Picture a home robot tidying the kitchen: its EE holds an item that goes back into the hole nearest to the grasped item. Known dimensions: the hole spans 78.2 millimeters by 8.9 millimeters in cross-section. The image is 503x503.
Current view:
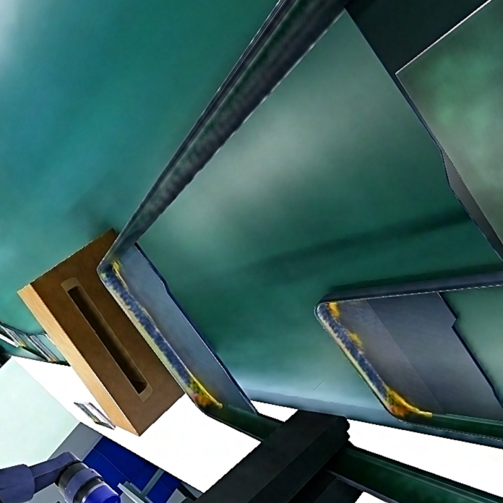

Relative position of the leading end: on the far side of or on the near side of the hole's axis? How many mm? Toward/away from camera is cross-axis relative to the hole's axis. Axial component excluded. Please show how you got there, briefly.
Leading end at (155, 338), hole at (109, 340)
Gap along the axis ≈ 78.9 mm
Pushed straight in, it lands at (94, 339)
Its miss has a component of 15.0 px to the near side
Scale that way ≈ 1.55 px/mm
Offset = 15.0 / 1.55 = 9.7 mm
Answer: Near side, 9.7 mm

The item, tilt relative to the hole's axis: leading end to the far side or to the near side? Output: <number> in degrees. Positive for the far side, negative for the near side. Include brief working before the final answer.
Leading end at (155, 338)
50 mm back along its center line: (193, 337)
If it were straight, that would be at (226, 337)
The difference has a component of 29.9 px to the near side
At about 2.6 px/mm, that's 29.9 / 2.6 = 11.5 mm
Its rear end leans asin(11.5 / 50) = 13° that way, so its leading end points to the far side
Answer: 13

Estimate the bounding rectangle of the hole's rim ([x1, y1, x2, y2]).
[66, 283, 149, 394]

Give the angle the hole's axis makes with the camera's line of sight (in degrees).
21°

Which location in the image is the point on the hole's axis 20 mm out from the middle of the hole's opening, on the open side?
(122, 340)

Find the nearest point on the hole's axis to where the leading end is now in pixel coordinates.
(174, 339)

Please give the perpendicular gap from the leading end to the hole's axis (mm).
9.7 mm
